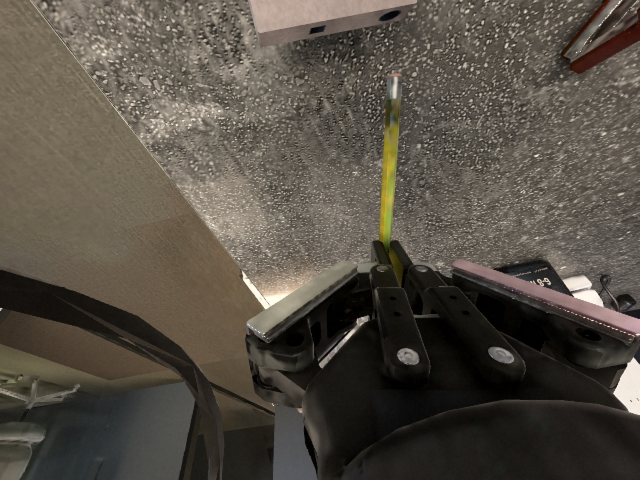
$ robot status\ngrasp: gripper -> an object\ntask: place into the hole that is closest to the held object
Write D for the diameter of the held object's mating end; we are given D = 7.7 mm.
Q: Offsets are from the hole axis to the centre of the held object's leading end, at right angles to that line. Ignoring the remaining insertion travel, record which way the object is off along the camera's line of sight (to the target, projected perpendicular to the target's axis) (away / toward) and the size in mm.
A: Away, 4 mm
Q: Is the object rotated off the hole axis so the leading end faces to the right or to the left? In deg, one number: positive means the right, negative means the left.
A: +10
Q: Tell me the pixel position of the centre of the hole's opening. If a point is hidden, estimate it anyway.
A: (389, 15)
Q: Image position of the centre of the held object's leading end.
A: (394, 74)
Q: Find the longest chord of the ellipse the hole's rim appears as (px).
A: 21
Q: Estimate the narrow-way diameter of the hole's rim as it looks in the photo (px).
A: 7
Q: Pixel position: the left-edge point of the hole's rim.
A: (380, 19)
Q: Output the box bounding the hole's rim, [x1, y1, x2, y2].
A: [380, 10, 399, 20]
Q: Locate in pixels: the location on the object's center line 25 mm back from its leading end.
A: (391, 128)
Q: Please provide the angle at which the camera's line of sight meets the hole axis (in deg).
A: 74
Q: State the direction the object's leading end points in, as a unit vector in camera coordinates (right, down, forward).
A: [-0.04, -0.92, -0.38]
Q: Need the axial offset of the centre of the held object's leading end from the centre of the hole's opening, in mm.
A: 23
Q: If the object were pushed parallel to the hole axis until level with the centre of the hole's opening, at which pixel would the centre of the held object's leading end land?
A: (388, 19)
